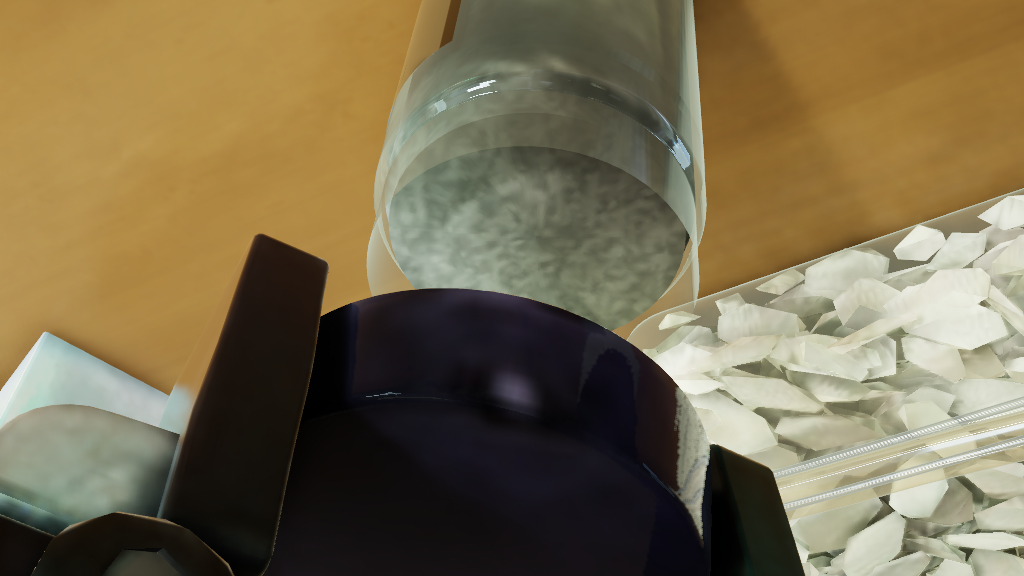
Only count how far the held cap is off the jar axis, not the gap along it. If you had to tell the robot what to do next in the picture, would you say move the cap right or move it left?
I'd say move it right.

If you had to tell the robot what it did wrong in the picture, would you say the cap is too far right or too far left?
I'd say it's too far left.

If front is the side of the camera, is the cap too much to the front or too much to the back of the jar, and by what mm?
Too much to the front, 3.5 mm.

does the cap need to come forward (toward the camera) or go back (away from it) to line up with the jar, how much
back, 3.5 mm

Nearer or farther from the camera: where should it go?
farther

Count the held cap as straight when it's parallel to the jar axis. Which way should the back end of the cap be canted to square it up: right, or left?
It should be canted right.
